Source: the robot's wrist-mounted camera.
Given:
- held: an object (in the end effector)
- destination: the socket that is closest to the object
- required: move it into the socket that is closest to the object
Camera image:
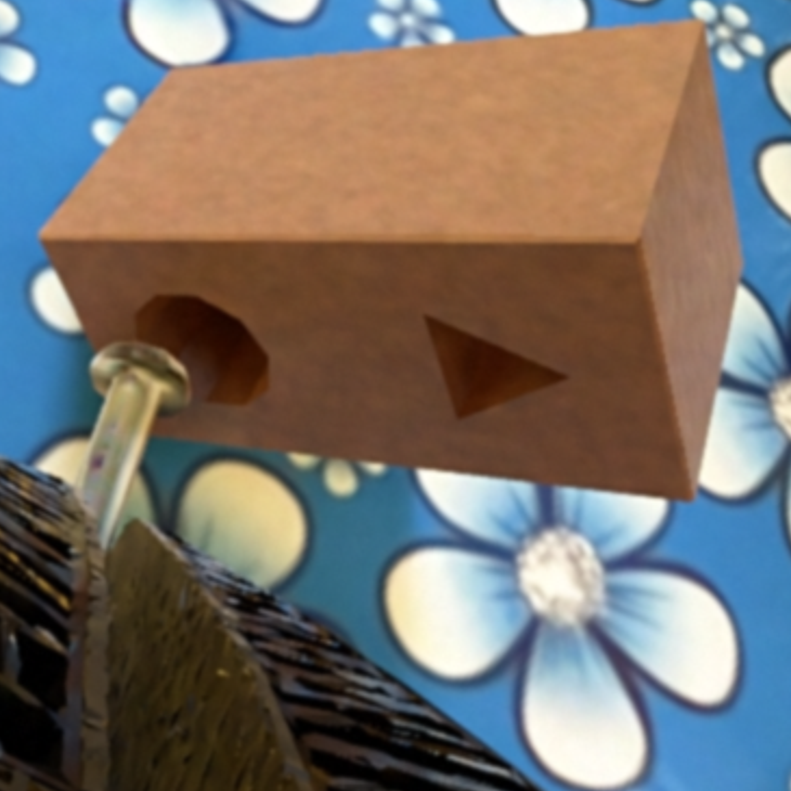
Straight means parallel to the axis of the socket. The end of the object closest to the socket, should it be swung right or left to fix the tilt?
It should be swung right.
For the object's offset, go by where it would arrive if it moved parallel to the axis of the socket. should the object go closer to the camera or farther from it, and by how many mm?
closer to the camera, 6.0 mm
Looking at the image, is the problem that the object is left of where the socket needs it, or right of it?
It's left of it.
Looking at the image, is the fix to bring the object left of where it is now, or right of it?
The fix is to bring it right.
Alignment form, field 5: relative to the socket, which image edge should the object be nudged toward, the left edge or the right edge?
Right edge
